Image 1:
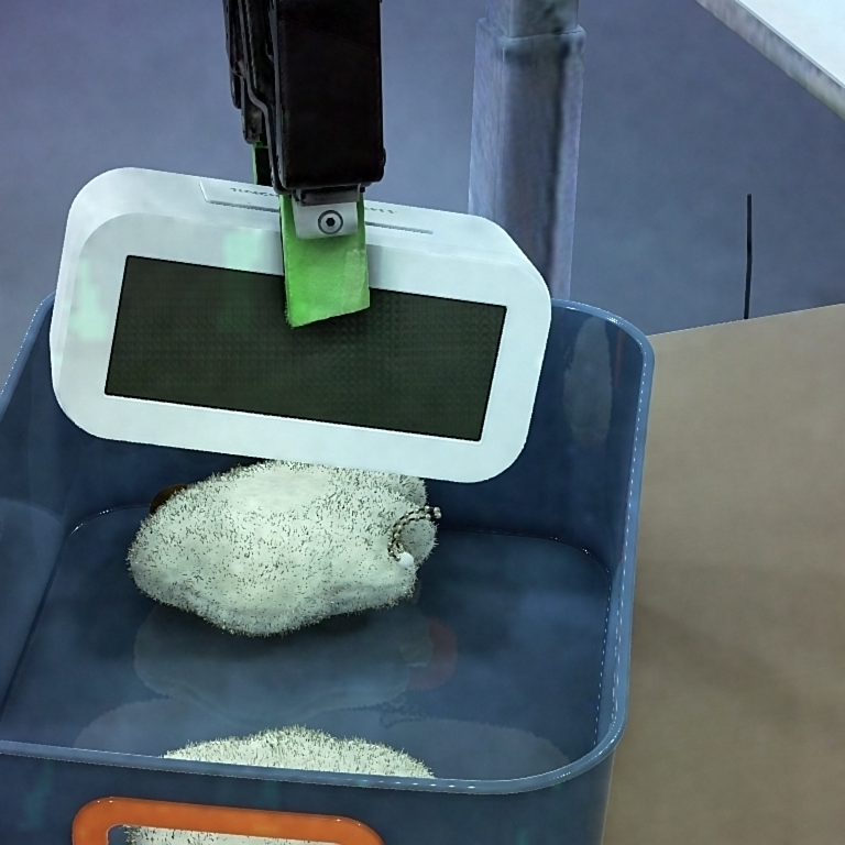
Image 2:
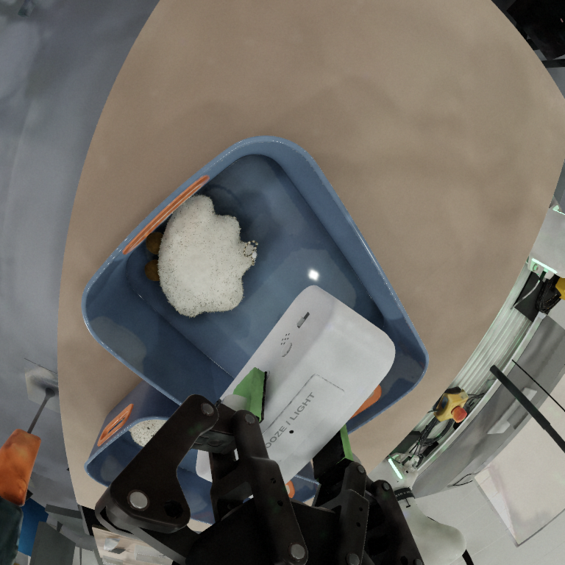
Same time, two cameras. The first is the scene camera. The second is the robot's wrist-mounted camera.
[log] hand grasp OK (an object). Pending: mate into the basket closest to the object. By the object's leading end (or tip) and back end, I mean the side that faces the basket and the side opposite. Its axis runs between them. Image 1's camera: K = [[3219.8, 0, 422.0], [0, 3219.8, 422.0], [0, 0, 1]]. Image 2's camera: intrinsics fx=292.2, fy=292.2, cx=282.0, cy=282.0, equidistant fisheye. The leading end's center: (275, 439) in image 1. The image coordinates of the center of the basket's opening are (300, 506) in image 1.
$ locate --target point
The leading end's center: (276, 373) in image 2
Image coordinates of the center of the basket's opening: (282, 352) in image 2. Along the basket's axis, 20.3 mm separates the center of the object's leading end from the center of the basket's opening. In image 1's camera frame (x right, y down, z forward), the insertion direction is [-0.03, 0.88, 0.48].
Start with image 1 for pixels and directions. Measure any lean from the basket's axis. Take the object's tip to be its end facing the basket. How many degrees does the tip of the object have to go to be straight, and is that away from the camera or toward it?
11°, away from the camera

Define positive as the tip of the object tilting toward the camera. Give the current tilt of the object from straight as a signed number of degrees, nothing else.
11

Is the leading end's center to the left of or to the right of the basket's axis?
left

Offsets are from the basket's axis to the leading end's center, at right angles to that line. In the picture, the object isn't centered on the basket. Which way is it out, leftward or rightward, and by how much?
Leftward, 7.5 mm

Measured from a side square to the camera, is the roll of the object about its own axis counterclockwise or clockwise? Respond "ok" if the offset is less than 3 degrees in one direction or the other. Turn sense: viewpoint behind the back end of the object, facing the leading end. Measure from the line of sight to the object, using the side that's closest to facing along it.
counterclockwise

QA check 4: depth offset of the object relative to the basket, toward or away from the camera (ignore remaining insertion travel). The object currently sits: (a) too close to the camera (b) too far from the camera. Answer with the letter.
b

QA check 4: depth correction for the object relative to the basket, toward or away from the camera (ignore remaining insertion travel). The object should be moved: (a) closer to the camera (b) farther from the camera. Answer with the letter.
a

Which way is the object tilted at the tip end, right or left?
Left

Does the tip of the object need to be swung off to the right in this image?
Yes.
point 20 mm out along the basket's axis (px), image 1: (301, 447)
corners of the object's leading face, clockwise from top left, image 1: (74, 390), (453, 438), (480, 489), (85, 441)
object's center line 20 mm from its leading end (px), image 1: (287, 374)
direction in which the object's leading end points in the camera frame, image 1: [-0.18, 0.94, 0.29]
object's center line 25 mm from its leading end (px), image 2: (281, 390)
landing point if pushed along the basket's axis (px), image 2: (272, 356)
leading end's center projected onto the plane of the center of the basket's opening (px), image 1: (275, 499)

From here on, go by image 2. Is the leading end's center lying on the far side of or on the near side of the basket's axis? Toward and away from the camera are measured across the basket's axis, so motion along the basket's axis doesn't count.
far side

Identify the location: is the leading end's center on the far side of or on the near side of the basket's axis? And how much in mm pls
0.8 mm to the far side
